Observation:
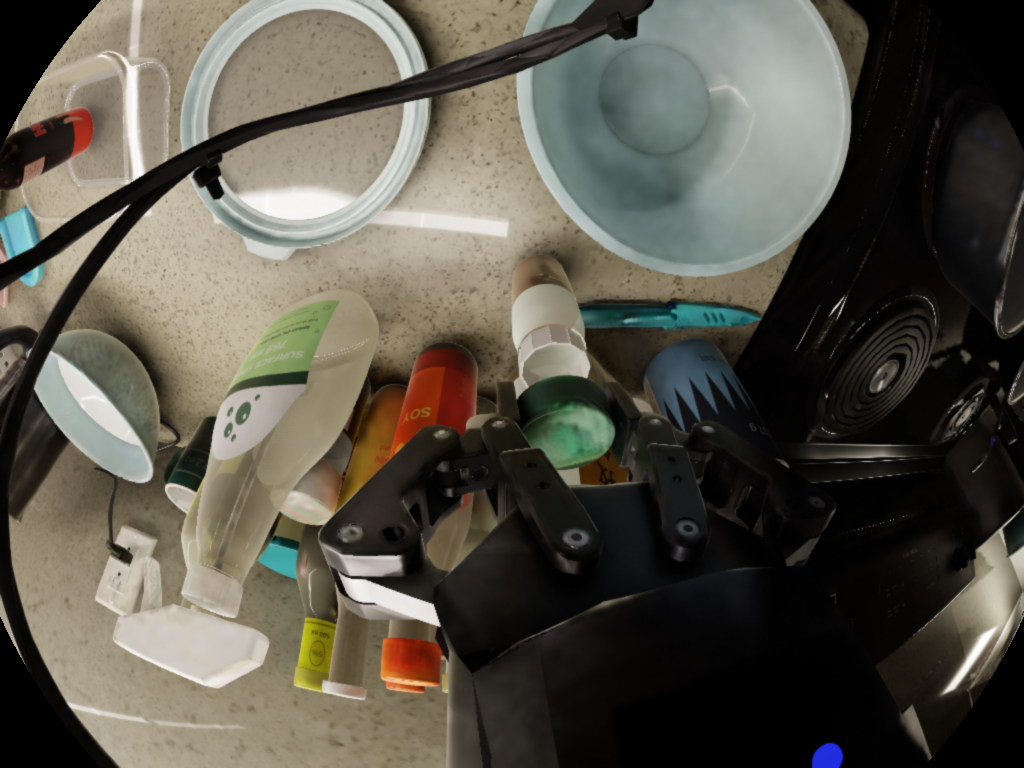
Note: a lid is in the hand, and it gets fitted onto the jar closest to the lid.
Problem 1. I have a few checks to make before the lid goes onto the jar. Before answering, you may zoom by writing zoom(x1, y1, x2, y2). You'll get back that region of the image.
zoom(490, 280, 690, 480)
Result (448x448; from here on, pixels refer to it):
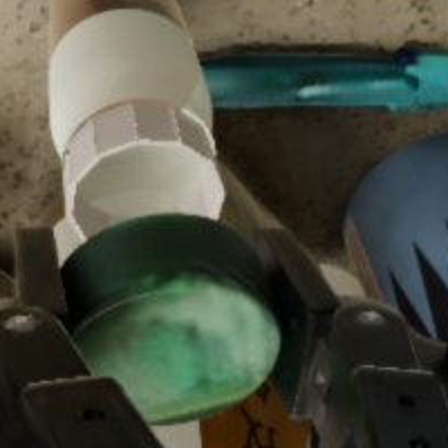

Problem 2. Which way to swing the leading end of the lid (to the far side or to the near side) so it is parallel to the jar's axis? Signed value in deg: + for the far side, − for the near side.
1

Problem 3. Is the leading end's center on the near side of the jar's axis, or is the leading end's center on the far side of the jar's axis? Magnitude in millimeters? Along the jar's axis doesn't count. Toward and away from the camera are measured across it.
Near side, 7 mm

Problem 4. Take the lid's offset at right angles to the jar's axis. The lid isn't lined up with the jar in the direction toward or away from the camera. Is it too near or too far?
Too near
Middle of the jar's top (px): (145, 203)
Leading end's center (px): (158, 293)
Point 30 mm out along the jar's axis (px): (161, 301)
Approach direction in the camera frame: [-0.03, -0.67, 0.74]
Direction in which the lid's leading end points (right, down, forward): [-0.04, -0.68, 0.73]
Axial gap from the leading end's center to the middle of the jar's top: 34 mm
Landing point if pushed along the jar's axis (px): (139, 180)
